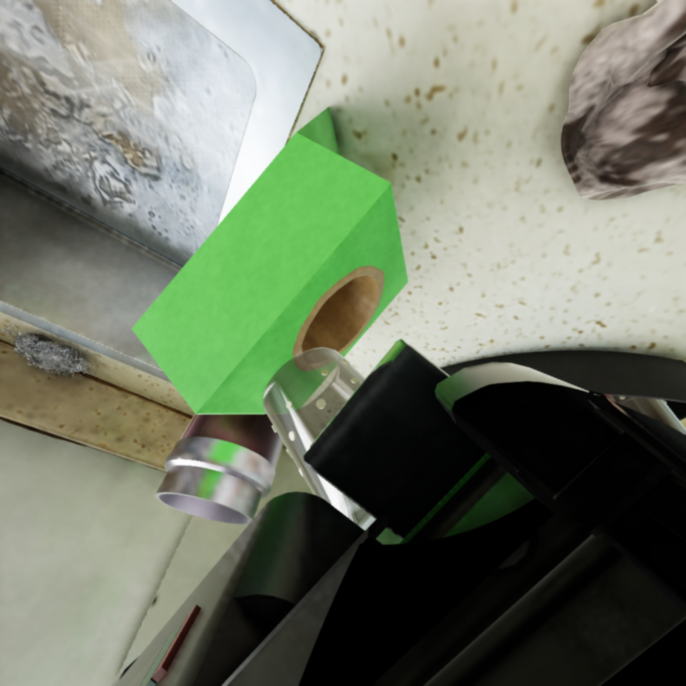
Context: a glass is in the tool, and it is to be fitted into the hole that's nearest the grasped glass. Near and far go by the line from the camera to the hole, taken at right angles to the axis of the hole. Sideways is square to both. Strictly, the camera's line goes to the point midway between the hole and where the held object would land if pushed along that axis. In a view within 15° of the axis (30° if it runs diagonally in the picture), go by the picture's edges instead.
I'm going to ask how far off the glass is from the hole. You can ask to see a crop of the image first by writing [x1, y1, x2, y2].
[120, 220, 420, 520]
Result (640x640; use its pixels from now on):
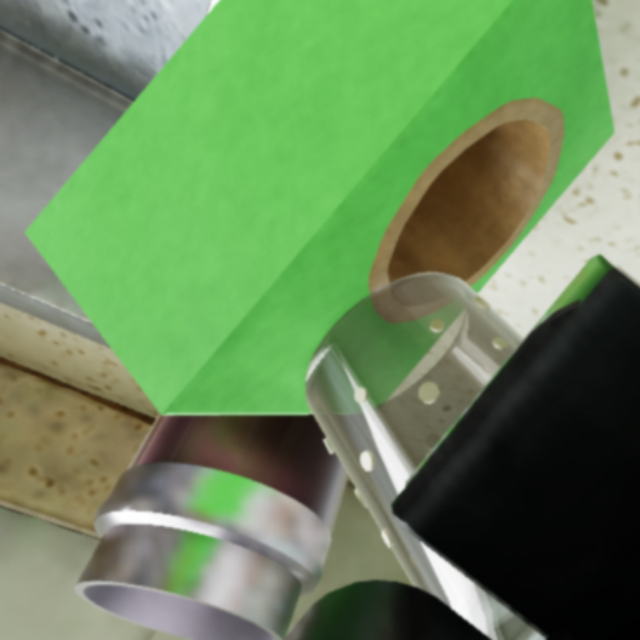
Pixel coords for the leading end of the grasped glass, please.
(392, 346)
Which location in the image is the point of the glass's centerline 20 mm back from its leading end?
(443, 411)
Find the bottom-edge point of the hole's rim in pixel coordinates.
(397, 303)
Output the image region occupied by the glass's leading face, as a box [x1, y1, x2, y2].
[303, 269, 468, 416]
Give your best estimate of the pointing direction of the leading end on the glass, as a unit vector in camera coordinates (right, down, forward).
[-0.60, -0.59, 0.53]
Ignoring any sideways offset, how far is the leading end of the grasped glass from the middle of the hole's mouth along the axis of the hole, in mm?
4.3 mm
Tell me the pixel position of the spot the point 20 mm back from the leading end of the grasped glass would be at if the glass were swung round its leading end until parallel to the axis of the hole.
(454, 408)
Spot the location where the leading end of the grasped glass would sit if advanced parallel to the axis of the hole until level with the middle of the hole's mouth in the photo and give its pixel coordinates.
(379, 333)
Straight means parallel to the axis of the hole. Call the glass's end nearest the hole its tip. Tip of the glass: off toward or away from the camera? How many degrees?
Away, 10.7°
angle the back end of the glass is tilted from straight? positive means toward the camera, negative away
+10.7°
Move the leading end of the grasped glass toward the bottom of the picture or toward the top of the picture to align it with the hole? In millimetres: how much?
up, 33.2 mm
